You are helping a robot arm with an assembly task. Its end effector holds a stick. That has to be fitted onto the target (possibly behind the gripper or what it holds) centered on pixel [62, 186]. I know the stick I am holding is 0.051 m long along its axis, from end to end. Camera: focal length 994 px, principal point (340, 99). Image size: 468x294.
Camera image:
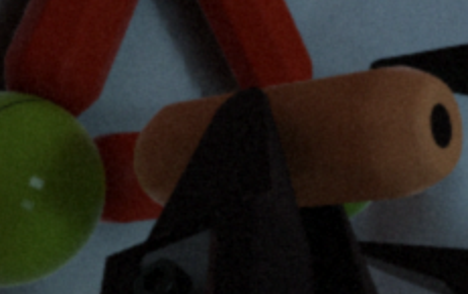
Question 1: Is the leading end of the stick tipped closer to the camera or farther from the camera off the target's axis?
closer
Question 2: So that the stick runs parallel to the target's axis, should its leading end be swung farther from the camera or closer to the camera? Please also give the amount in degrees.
7° farther
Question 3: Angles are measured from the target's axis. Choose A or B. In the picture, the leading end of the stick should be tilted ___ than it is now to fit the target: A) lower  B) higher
B
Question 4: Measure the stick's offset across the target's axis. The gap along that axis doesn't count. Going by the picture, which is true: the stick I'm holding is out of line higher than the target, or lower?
higher
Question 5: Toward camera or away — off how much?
5.6 mm away from the camera.
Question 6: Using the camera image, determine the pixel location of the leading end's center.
(160, 161)
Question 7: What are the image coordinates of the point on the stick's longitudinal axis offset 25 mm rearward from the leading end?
(286, 145)
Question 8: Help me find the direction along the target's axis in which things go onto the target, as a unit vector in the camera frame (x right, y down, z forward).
[-0.76, 0.08, 0.64]
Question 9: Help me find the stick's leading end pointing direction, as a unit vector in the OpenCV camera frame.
[-0.84, 0.13, 0.54]
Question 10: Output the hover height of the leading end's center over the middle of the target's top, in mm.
18.5
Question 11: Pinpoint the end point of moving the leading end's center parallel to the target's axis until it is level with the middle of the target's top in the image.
(90, 165)
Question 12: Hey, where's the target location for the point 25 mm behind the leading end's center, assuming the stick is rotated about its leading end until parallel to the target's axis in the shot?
(273, 154)
